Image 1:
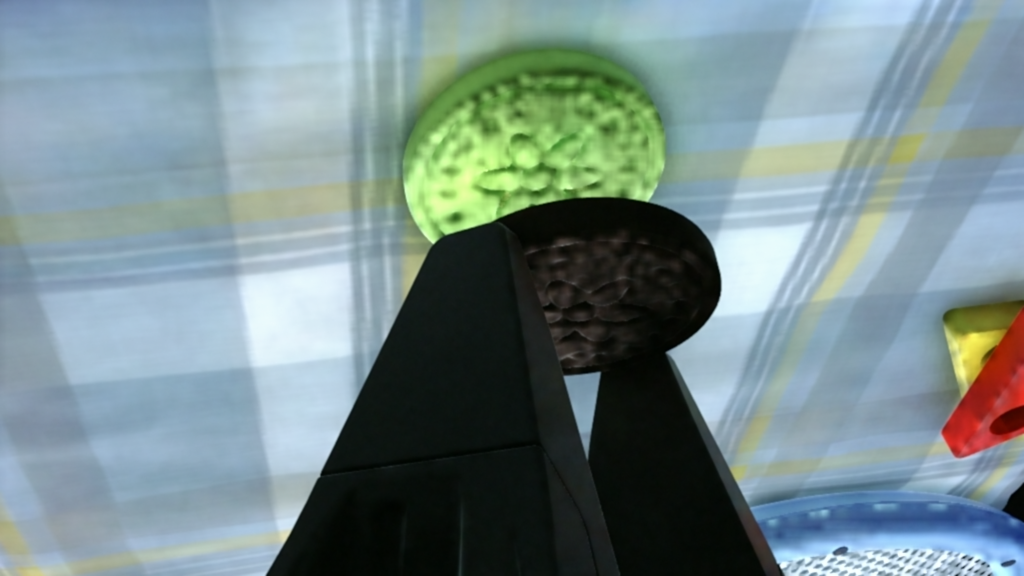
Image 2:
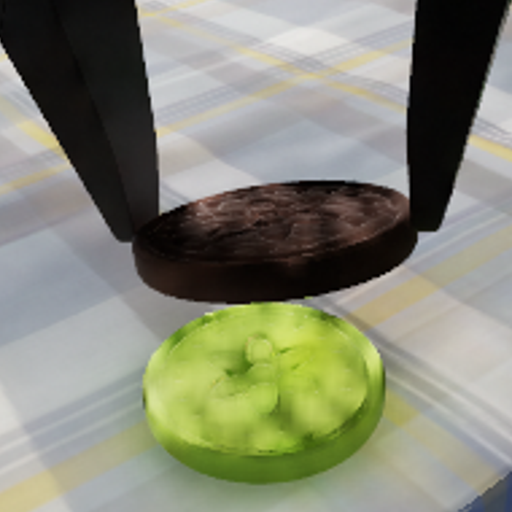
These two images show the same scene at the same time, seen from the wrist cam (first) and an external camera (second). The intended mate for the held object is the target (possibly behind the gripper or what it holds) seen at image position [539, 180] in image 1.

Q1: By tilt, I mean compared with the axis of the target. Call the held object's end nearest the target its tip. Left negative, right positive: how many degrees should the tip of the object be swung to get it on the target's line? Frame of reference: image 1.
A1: -7°
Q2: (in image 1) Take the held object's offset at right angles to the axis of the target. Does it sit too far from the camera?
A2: No.
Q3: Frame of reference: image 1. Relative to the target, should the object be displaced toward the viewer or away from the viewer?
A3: Away from the viewer
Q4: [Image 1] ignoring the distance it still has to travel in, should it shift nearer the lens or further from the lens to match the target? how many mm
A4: further from the lens, 3.7 mm
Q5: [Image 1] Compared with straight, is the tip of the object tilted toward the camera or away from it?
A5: The tip is tilted 11° toward the camera.
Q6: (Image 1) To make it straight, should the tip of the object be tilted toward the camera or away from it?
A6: The tip should be tilted 11° away from the camera.
